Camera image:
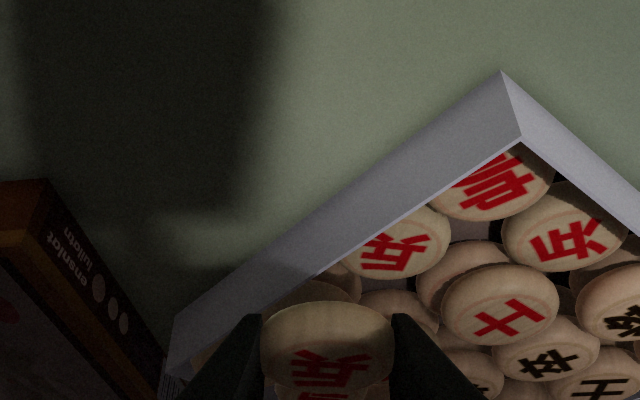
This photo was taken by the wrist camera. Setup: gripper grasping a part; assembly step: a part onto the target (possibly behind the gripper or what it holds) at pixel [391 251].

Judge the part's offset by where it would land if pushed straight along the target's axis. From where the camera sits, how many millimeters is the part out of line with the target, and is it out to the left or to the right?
14.1 mm, to the left
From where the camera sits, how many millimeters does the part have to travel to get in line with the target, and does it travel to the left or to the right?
14.1 mm, to the right
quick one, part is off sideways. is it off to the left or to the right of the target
to the left
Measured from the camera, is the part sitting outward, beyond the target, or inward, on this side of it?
Inward
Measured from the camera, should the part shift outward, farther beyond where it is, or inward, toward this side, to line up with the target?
Outward
